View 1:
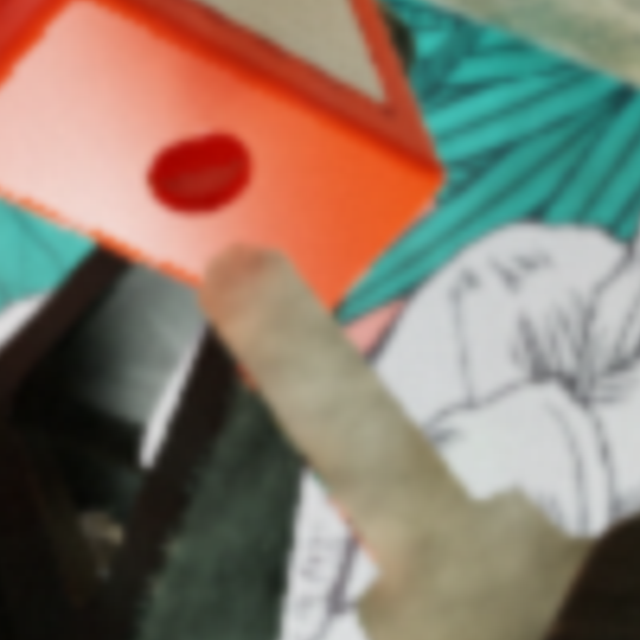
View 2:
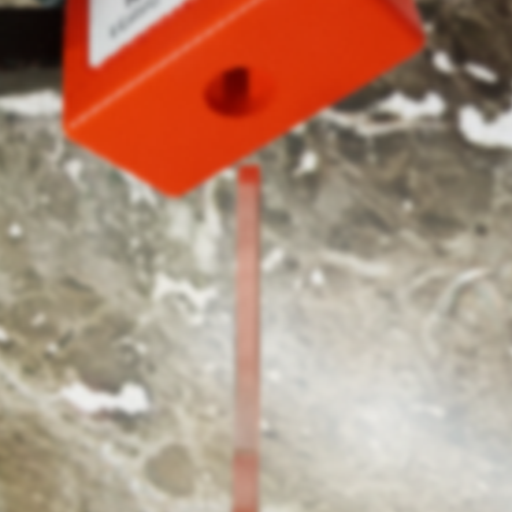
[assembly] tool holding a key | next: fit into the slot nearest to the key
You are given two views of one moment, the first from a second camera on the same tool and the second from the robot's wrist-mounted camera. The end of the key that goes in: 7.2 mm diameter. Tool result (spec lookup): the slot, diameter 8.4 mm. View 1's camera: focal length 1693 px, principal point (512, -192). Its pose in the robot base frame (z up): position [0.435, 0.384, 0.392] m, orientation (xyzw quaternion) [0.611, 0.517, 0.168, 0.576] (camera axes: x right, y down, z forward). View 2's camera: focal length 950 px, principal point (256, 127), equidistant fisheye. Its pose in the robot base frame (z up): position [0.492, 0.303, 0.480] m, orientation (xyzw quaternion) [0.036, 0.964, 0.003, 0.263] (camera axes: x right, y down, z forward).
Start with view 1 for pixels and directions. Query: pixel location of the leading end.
(224, 258)
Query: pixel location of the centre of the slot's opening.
(200, 173)
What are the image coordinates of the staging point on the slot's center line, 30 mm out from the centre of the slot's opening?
(261, 460)
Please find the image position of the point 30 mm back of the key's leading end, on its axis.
(441, 557)
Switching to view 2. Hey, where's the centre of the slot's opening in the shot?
(240, 92)
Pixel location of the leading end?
(249, 168)
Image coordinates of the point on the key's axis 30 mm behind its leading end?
(246, 462)
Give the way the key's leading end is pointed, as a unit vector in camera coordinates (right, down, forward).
[0.01, -0.92, 0.38]
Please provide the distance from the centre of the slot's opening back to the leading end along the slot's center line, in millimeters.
10 mm
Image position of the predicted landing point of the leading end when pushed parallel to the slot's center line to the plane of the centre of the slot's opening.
(239, 95)
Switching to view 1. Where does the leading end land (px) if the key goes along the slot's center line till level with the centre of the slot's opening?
(205, 173)
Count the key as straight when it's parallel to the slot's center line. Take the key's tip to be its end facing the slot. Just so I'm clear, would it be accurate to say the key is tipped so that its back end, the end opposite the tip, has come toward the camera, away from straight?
No
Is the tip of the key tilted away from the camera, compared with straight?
No
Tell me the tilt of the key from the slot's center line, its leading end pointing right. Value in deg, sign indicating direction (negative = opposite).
-18
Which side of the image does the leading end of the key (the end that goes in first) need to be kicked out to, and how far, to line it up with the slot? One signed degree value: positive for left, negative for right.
-18°
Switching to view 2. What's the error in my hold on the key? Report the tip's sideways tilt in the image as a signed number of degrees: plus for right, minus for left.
8°
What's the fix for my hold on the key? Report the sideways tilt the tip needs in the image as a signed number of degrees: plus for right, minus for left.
-8°
